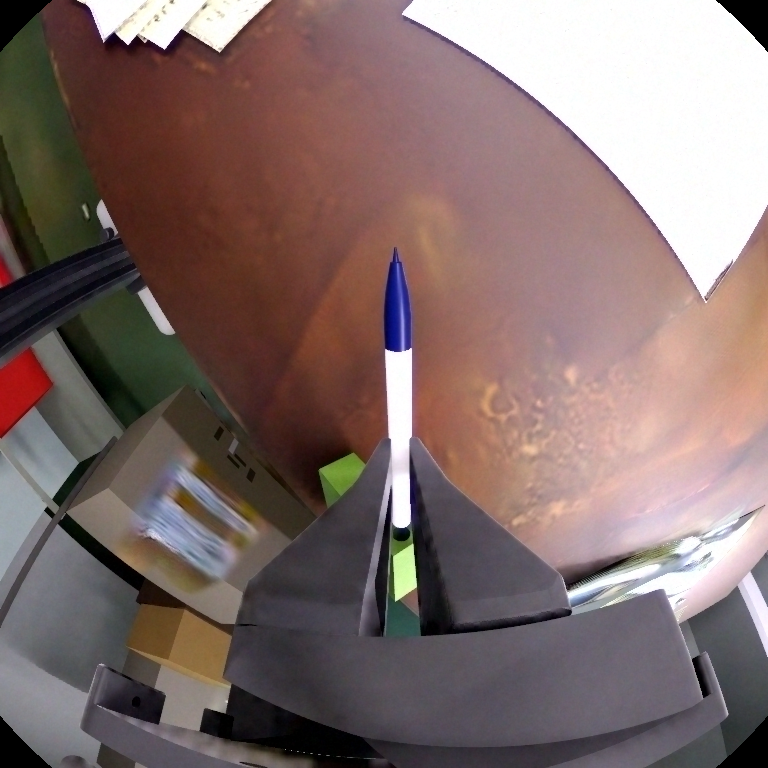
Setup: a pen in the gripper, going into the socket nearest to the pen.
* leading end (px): (401, 520)
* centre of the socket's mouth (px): (401, 533)
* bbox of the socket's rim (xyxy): [391, 526, 410, 541]
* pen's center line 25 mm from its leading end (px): (400, 480)
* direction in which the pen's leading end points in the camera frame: [0.04, 0.86, 0.51]
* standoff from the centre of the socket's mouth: 15 mm
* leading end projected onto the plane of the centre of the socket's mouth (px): (401, 539)
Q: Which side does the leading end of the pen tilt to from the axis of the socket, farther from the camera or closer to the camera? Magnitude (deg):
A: 1 deg closer
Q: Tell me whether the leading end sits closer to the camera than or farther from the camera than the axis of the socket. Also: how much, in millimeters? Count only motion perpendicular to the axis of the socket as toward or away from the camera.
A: 3 mm closer
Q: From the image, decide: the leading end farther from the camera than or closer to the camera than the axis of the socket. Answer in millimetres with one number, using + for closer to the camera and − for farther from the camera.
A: 3
